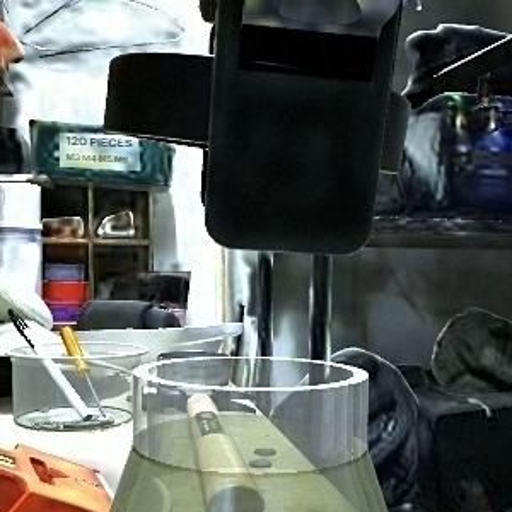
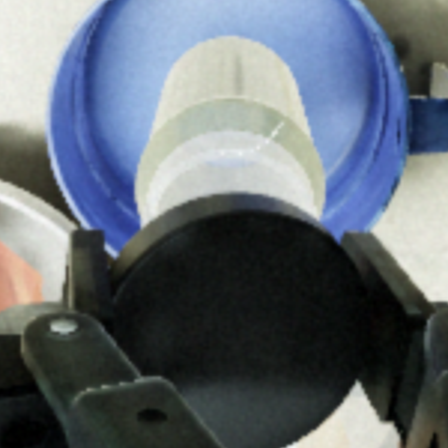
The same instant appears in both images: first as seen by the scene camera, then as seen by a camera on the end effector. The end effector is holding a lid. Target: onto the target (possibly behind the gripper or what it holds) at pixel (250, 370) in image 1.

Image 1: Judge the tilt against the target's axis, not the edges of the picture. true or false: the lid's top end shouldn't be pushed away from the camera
false

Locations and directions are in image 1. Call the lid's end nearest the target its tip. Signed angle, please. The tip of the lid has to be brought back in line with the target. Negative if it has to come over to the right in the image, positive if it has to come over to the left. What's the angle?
-7°

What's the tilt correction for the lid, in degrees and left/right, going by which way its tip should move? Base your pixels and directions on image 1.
7° right
